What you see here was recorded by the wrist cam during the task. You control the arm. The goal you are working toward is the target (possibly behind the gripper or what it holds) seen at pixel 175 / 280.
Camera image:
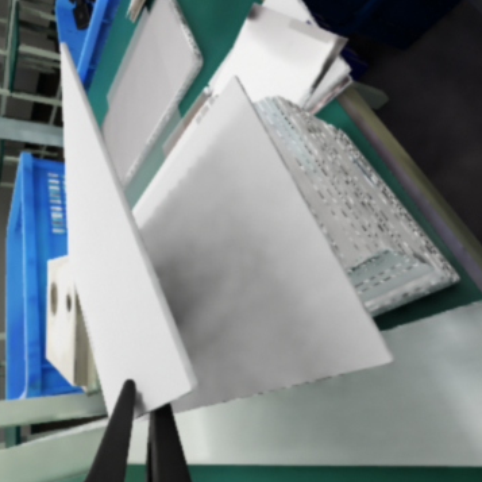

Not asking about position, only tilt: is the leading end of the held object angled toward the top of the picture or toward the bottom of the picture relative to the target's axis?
up
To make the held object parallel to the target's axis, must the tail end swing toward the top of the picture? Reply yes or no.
yes
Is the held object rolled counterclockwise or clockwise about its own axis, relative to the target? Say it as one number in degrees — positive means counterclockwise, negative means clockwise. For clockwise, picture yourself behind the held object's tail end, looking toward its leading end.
1.8
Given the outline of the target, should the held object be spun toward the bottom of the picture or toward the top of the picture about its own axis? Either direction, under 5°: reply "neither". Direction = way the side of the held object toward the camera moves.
neither
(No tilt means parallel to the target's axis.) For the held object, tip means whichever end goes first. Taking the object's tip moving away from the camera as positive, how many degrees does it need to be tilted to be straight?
10.5°
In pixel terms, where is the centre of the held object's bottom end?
x=96, y=282
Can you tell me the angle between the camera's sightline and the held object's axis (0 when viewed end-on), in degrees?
81.4
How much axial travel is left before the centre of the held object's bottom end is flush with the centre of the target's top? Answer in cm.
4.05 cm
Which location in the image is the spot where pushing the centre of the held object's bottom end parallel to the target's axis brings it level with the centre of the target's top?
x=174, y=281
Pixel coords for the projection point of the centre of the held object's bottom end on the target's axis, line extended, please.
x=97, y=281
